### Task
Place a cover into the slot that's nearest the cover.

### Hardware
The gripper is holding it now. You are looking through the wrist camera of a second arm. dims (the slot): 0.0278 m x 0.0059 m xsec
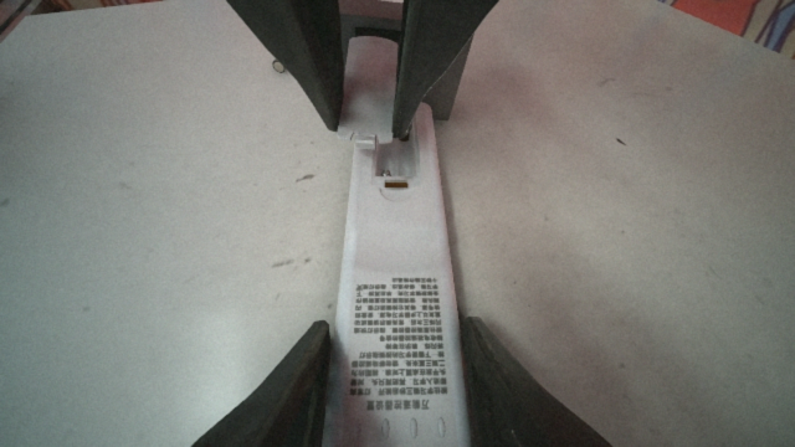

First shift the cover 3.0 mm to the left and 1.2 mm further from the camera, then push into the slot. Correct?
Not yet. That move goes the wrong way. Swing the cover's tail end 16 degrees nearer to the camera, pivoting on its leading end. Shift the cover 3.0 mm to the right and 1.2 mm further from the camera. Then guide it straight in.

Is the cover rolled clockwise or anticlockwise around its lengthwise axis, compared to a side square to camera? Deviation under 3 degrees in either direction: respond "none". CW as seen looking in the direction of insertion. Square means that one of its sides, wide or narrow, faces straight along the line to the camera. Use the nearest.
Anticlockwise

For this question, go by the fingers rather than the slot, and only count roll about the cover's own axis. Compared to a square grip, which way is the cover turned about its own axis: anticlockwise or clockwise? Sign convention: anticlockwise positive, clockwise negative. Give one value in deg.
1
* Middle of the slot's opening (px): [380, 34]
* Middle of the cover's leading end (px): [374, 38]
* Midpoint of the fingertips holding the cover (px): [367, 124]
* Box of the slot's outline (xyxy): [354, 27, 405, 43]
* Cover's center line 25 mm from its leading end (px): [370, 76]
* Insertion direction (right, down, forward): [0.01, -0.85, 0.52]
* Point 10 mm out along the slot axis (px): [379, 43]
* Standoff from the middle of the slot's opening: 8.7 mm
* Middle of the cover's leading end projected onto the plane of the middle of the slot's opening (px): [375, 31]
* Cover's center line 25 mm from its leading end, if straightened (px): [371, 63]
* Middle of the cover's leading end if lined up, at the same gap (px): [379, 42]
